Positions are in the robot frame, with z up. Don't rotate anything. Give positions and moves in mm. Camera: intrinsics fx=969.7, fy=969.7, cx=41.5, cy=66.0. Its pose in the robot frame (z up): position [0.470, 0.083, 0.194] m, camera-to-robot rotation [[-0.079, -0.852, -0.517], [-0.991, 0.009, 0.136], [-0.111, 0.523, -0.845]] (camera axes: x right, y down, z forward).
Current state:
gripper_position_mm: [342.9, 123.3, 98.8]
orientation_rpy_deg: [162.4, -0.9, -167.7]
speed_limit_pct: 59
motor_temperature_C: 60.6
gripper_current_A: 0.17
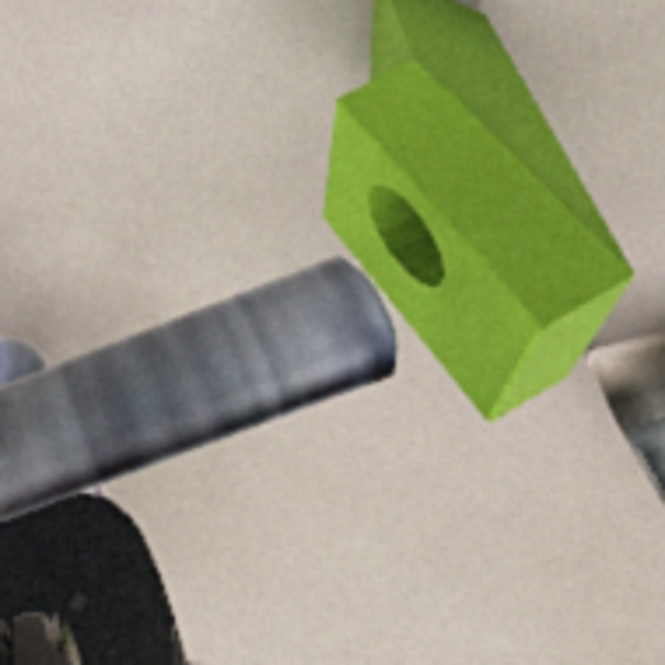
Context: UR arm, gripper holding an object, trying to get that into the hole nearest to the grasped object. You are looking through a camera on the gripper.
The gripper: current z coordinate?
98.8
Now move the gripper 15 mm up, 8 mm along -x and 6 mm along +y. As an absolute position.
[334.9, 129.3, 113.8]
